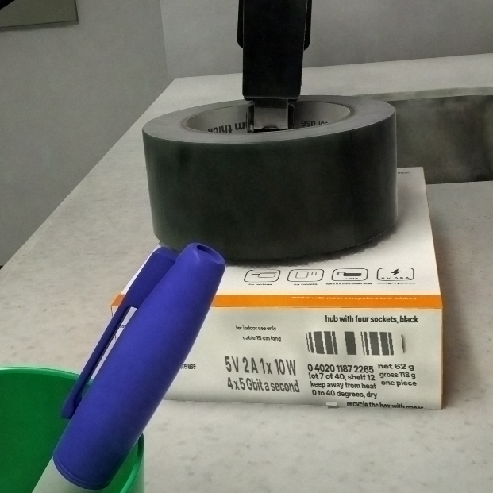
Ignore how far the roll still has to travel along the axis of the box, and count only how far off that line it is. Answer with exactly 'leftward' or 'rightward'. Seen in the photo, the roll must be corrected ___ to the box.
rightward
